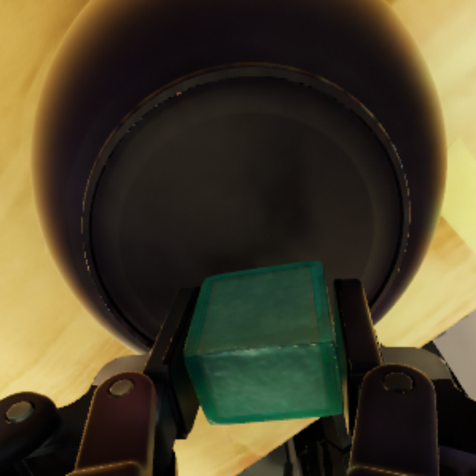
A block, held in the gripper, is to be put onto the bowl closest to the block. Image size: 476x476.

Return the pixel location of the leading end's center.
[269, 303]
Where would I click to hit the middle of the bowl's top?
[247, 251]
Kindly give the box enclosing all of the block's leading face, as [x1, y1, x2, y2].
[204, 256, 331, 343]
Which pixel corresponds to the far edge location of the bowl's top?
[270, 364]
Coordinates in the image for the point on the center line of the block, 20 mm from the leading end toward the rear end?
[267, 347]
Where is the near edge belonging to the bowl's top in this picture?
[211, 79]
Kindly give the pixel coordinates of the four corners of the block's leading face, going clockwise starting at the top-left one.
[204, 275], [321, 256], [331, 330], [226, 343]
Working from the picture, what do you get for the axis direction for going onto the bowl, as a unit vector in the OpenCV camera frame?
[-0.05, -0.57, 0.82]
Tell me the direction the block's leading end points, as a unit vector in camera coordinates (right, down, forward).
[0.10, -0.58, 0.80]
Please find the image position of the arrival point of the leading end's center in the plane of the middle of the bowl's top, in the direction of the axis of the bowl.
[261, 267]
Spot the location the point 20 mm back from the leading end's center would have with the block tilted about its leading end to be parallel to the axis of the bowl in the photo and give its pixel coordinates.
[279, 346]
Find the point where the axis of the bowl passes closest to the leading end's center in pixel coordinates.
[253, 285]
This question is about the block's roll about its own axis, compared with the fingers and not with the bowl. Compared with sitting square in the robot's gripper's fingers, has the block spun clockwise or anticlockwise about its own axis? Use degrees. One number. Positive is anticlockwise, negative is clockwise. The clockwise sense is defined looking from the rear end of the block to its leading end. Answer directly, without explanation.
6.0
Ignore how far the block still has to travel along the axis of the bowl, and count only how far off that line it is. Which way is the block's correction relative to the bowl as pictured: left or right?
Left
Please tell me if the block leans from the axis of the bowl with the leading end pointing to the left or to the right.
right
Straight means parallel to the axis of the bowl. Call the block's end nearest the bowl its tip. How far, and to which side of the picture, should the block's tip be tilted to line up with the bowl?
8.6° to the left
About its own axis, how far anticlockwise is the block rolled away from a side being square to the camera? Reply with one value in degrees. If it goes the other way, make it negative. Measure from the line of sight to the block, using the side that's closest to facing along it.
13.7
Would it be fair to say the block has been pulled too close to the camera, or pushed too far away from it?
pushed
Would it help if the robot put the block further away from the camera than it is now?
No
